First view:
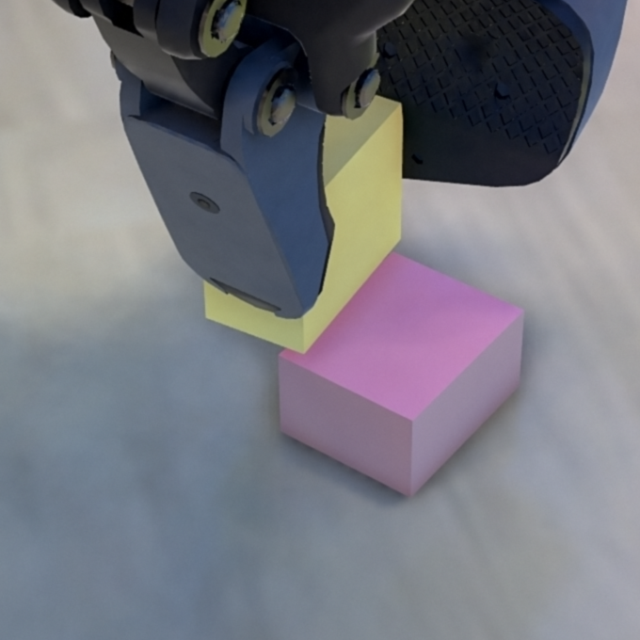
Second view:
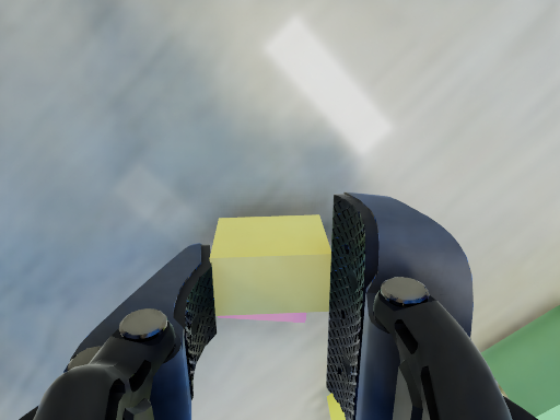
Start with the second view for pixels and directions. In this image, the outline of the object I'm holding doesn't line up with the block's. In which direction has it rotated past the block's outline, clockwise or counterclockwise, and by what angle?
Counterclockwise, 7°.
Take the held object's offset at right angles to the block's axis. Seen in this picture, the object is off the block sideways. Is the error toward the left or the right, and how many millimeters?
Toward the right, 2.0 mm
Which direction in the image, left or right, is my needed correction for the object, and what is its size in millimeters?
Left, 2.0 mm
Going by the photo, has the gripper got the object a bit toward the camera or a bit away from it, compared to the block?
A bit toward the camera, 17.9 mm.
